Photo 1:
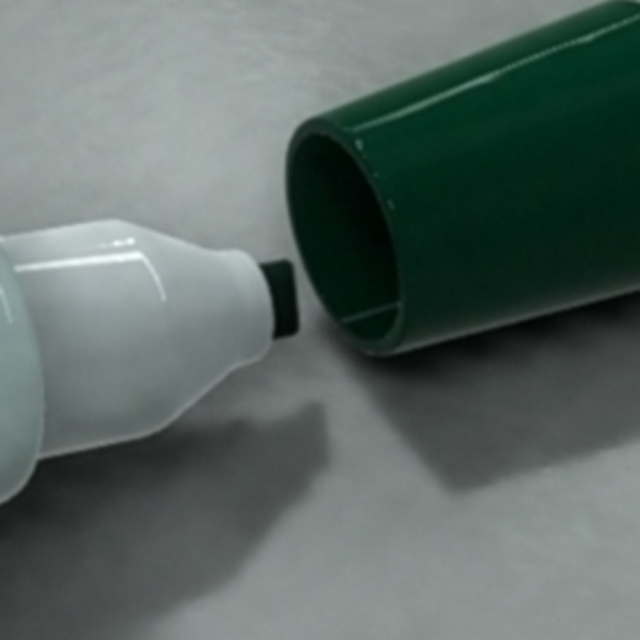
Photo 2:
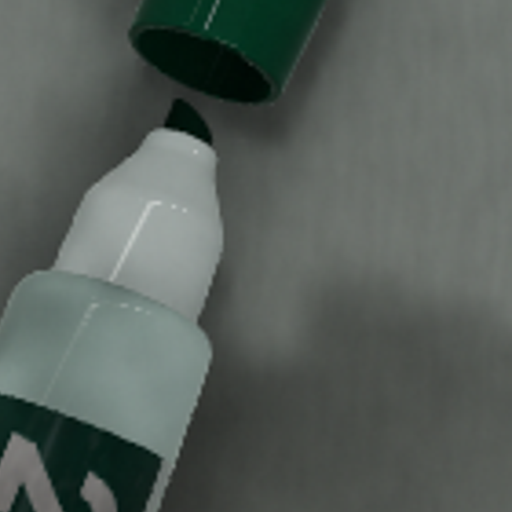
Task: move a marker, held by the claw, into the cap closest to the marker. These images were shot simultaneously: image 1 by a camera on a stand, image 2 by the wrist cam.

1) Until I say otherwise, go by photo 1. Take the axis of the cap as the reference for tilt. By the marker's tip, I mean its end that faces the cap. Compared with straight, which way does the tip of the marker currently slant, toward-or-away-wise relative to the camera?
Away from the camera

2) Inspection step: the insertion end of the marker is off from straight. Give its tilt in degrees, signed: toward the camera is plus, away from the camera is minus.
-6°

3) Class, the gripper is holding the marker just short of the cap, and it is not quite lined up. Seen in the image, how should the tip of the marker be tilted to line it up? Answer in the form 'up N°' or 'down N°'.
up 7°

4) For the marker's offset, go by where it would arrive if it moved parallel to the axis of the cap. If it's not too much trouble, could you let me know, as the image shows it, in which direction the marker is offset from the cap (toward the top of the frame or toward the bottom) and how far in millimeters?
Toward the bottom of the frame, 2.4 mm

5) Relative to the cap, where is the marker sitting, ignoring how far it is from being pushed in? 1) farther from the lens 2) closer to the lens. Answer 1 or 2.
1
